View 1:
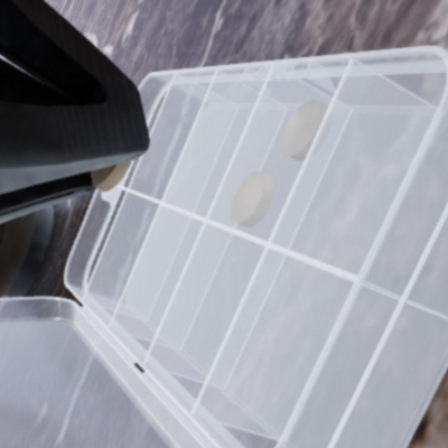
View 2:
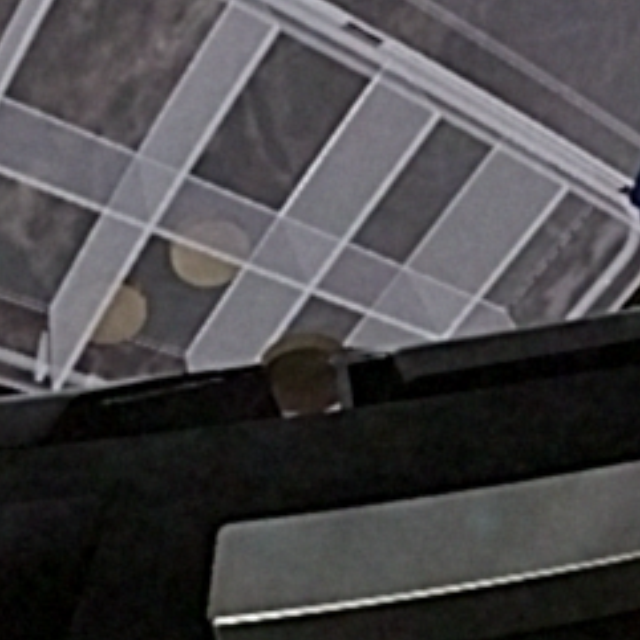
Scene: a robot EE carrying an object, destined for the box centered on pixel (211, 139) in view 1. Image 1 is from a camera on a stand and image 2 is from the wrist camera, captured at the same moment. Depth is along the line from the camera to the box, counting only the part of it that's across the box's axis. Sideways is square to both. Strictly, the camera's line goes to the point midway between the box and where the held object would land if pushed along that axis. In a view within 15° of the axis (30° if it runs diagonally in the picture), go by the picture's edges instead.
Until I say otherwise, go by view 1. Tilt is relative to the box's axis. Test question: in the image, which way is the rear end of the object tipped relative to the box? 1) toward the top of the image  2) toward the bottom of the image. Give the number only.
1
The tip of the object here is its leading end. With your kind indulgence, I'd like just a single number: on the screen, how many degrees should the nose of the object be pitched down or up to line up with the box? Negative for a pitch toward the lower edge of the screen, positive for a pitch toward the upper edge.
+7°
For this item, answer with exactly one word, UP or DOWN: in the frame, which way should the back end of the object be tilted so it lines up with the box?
DOWN
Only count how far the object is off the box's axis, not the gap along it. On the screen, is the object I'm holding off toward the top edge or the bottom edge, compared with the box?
bottom
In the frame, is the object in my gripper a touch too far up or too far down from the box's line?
down
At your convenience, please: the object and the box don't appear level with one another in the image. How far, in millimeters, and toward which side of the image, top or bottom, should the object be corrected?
Toward the top, 13 mm
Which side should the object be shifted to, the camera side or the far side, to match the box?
The camera side, 9 mm.
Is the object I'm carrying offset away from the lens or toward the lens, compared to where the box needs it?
It's offset away from the lens.
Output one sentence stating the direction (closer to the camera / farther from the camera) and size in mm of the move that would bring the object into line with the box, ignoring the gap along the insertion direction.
Move it 9 mm closer to the camera.
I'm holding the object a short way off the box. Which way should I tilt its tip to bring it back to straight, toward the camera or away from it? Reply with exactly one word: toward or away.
toward
